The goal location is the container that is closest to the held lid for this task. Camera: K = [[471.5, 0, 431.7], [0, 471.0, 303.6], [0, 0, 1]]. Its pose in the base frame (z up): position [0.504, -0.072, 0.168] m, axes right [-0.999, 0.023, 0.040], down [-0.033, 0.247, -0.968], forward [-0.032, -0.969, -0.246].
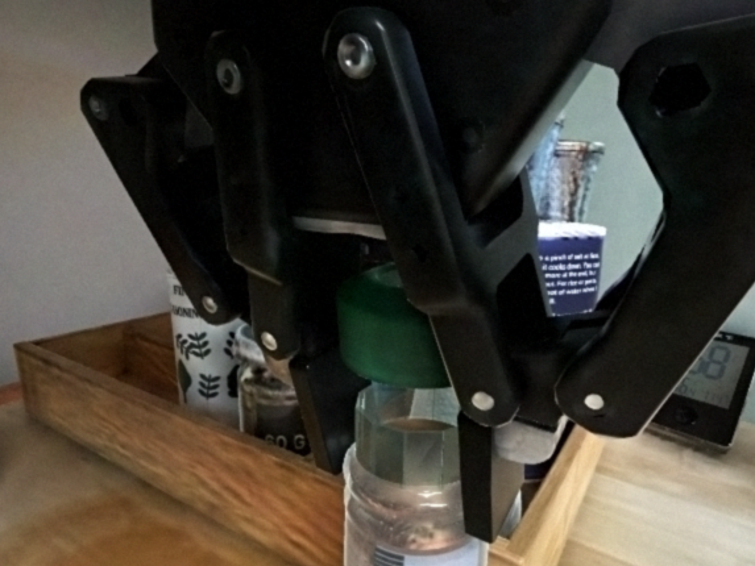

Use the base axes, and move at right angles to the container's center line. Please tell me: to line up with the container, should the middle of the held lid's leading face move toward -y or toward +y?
-y
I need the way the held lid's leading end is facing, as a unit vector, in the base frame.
[-0.01, -0.08, -1.00]
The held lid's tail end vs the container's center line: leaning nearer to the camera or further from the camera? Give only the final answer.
nearer
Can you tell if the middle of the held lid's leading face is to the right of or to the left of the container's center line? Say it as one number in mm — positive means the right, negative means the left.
-0.5
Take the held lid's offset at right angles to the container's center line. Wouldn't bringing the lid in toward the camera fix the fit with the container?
No
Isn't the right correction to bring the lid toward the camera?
No
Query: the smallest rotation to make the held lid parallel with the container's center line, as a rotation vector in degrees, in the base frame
[5, -1, 0]
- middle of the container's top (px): (422, 400)
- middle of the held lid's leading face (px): (422, 350)
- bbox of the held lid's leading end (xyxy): [340, 321, 502, 389]
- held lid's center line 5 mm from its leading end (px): (422, 331)
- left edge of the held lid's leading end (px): (341, 348)
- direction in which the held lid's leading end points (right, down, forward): [-0.03, 0.94, 0.33]
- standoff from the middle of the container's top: 14.9 mm
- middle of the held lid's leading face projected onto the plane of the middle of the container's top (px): (420, 404)
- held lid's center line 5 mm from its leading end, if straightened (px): (422, 330)
